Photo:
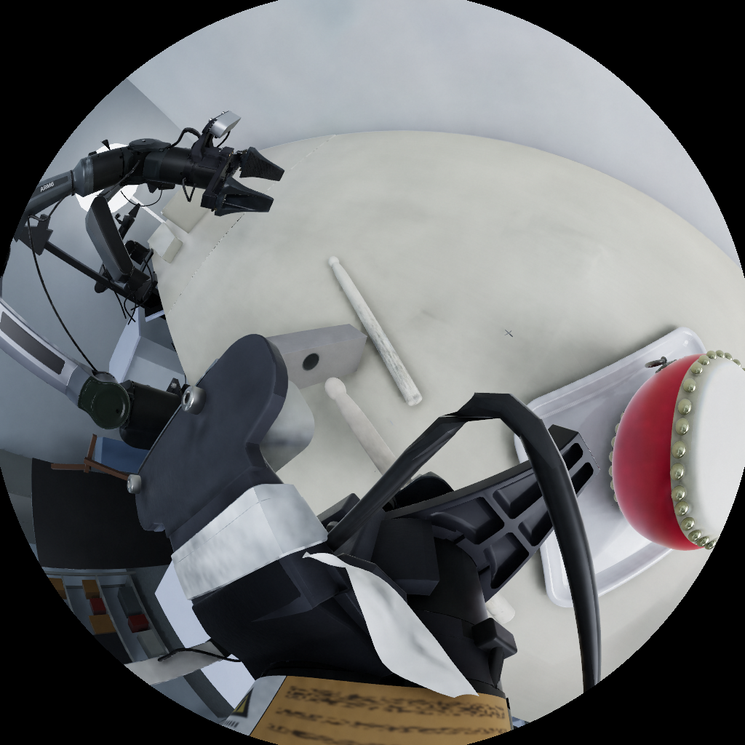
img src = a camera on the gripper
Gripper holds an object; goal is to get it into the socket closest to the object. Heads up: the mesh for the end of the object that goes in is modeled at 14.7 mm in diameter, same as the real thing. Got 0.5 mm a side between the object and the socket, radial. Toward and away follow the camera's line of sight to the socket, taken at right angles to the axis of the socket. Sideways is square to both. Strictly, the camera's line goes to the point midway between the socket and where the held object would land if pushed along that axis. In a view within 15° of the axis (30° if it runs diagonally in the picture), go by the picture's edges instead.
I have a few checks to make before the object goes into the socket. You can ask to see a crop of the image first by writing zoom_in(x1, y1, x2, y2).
zoom_in(270, 310, 390, 430)
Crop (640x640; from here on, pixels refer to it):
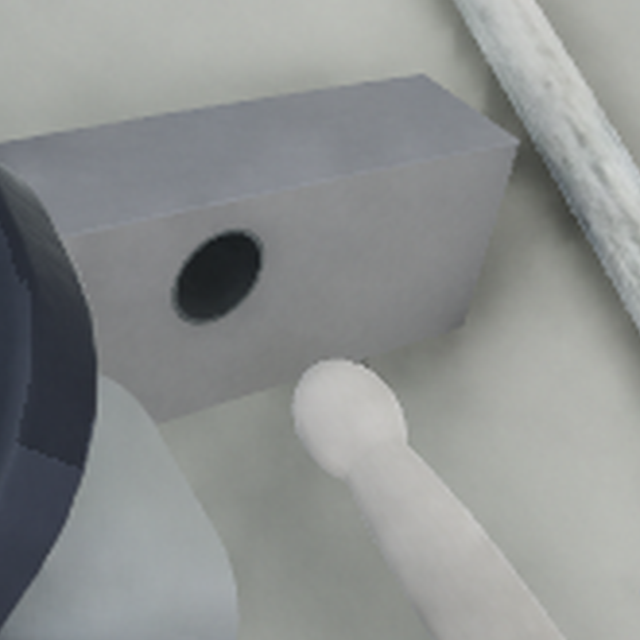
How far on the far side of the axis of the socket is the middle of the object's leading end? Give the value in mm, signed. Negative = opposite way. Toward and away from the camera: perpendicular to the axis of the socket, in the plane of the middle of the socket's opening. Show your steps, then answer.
Leading end at (315, 370), socket at (218, 277)
Gap along the axis ≈ 24.8 mm
Pushed straight in, it lands at (219, 279)
Its miss has a component of 2.1 px further from the camera
Scale that way ≈ 4.16 px/mm
Offset = 2.1 / 4.16 = 0.5 mm
Answer: 0.5
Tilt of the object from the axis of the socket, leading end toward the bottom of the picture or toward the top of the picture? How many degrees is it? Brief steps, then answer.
Leading end at (315, 370)
30 mm back along its center line: (424, 533)
If it were straight, that would be at (451, 496)
The difference has a component of 45.4 px toward the bottom of the picture
At about 7.41 px/mm, that's 45.4 / 7.41 = 6.1 mm
Its back end leans asin(6.1 / 30) = 12° that way, so its leading end points toward the top of the picture
Answer: 12° up
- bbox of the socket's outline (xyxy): [176, 233, 259, 319]
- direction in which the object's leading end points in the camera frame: [-0.56, -0.73, 0.40]
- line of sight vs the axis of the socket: 50°
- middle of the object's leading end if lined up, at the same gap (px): (314, 367)
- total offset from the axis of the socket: 0.5 mm
